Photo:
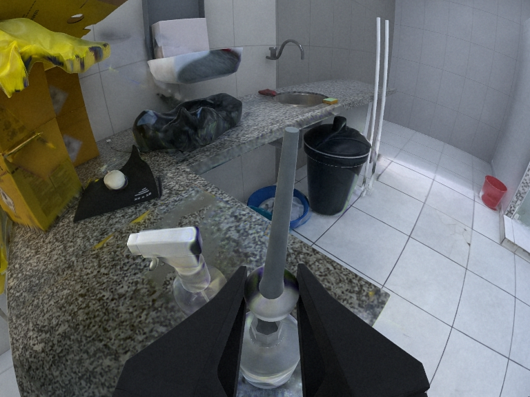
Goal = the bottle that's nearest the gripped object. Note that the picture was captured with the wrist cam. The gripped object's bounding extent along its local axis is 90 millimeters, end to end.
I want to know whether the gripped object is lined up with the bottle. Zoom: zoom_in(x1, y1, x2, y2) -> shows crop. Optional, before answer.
zoom_in(120, 137, 380, 397)
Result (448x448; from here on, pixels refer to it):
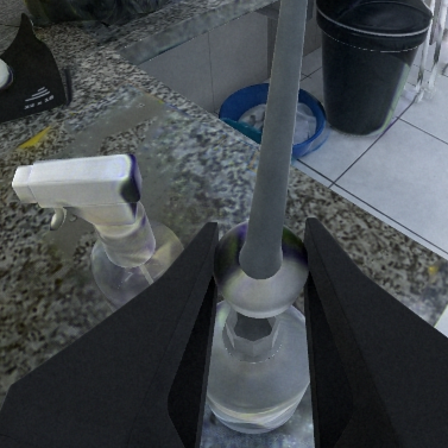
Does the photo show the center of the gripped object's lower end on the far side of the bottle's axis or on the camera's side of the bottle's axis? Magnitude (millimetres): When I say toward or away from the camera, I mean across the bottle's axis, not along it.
0 mm
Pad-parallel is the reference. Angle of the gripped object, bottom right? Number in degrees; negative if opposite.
0
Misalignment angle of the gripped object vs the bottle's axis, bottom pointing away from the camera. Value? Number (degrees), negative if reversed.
17
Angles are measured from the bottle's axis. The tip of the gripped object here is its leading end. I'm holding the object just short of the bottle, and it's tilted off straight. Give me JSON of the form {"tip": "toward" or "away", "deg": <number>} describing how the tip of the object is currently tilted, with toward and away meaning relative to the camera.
{"tip": "away", "deg": 17}
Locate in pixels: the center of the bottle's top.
(252, 320)
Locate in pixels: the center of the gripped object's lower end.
(260, 277)
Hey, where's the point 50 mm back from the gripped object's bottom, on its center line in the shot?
(261, 225)
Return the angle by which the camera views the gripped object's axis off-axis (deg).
11°
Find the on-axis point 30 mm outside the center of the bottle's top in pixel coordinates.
(252, 283)
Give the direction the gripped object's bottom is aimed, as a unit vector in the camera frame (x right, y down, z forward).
[0.02, 0.58, 0.82]
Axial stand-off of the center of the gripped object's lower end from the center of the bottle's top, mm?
35 mm
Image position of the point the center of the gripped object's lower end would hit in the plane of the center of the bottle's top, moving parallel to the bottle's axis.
(259, 320)
